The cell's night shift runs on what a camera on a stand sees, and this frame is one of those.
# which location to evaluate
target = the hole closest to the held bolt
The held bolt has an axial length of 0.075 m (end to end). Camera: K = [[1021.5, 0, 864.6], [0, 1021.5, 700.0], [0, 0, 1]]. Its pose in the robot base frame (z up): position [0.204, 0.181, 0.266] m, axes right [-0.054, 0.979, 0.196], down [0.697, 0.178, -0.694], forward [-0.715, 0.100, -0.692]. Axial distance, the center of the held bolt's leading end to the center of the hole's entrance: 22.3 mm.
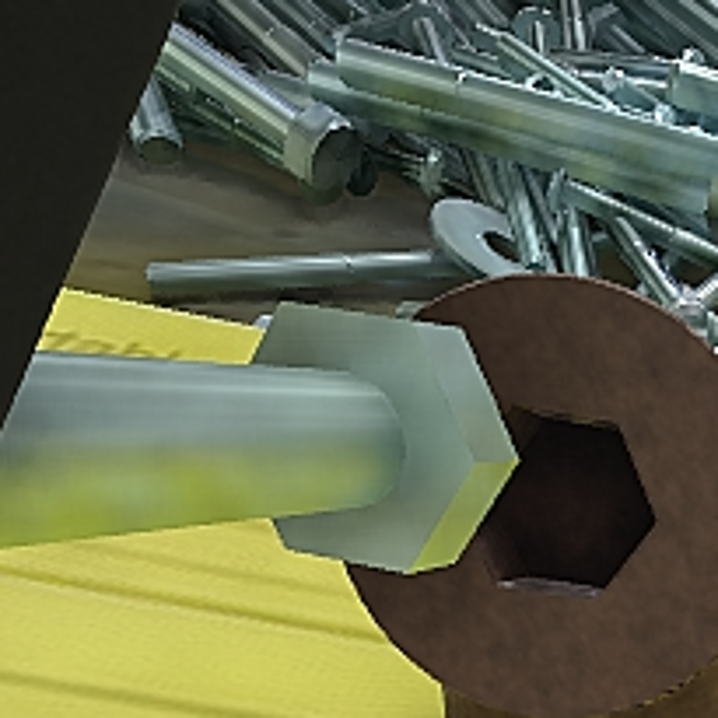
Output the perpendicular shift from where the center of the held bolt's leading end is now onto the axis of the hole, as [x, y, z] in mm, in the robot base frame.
[1.6, 3.7, -2.3]

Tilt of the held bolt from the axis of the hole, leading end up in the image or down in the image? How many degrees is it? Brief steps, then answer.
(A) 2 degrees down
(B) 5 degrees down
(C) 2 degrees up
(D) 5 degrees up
Leading end at (408, 439)
20 mm back along its center line: (91, 446)
If it were straight, that would be at (215, 401)
The difference has a component of 44.2 px down in the image
At about 26.71 px/mm, that's 44.2 / 26.71 = 1.7 mm
Its tail end leans asin(1.7 / 20) = 5° that way, so its leading end points up in the image
=> D

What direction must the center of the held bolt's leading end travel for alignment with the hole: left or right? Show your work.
Leading end at (408, 439), hole at (555, 504)
Gap along the axis ≈ 22.3 mm
Pushed straight in, it lands at (512, 459)
Its miss has a component of 39.8 px left
Scale that way ≈ 12.79 px/mm
Offset = 39.8 / 12.79 = 3.1 mm
=> right

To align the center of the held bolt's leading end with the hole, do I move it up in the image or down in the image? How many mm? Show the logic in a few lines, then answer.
Leading end at (408, 439), hole at (555, 504)
Gap along the axis ≈ 22.3 mm
Pushed straight in, it lands at (512, 459)
Its miss has a component of 45.2 px up in the image
Scale that way ≈ 12.85 px/mm
Offset = 45.2 / 12.85 = 3.5 mm
=> down, 3.5 mm

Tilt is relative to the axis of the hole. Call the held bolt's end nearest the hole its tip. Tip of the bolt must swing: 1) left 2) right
1

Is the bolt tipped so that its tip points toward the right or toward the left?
Its tip points toward the right.

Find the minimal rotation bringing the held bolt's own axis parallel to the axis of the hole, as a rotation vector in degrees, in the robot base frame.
[-8, -8, 12]

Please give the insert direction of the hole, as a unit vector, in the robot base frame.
[-0.82, 0.00, -0.57]

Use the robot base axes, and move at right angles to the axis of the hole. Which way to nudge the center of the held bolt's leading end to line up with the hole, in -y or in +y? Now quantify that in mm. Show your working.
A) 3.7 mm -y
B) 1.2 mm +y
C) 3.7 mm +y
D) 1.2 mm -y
Move right ≈ 3.1 mm, along [-0.11, 0.98, 0.16]
Move down in the image ≈ 3.5 mm, along [0.56, 0.19, -0.81]
y: 3.1 × 0.98 + 3.5 × 0.19 = 3.7 mm
=> C

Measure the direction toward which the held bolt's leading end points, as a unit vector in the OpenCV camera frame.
[0.20, -0.26, 0.95]

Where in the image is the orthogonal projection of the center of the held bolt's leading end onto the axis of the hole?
(467, 500)
